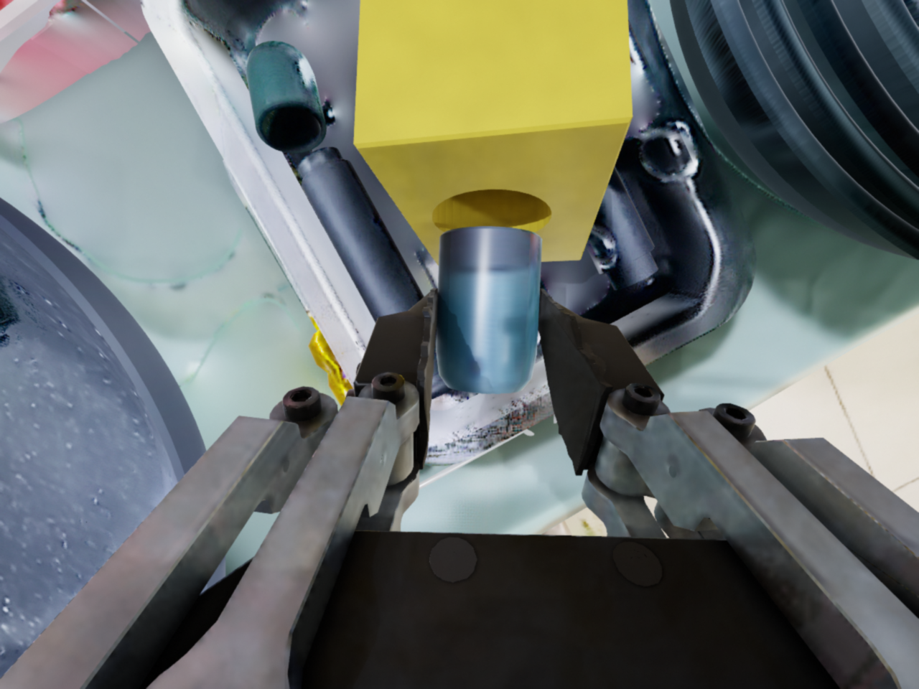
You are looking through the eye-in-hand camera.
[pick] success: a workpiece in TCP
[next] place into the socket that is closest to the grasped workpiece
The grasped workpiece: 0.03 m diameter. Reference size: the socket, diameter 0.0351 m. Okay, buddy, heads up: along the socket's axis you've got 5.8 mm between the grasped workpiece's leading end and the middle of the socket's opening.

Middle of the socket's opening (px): (491, 218)
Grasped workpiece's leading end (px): (490, 237)
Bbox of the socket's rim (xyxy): [432, 189, 551, 241]
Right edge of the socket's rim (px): (551, 217)
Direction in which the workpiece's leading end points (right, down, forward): [0.04, -1.00, -0.06]
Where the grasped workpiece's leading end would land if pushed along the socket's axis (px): (490, 218)
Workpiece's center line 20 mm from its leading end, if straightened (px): (490, 303)
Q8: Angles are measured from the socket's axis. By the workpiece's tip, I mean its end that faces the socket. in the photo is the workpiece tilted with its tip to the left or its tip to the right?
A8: right
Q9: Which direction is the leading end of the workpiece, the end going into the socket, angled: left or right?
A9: right
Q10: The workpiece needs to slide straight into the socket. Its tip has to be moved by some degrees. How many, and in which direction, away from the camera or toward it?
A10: 11 degrees, away from the camera.
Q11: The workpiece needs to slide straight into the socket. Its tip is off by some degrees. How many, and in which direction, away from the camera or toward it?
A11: 11 degrees, toward the camera.
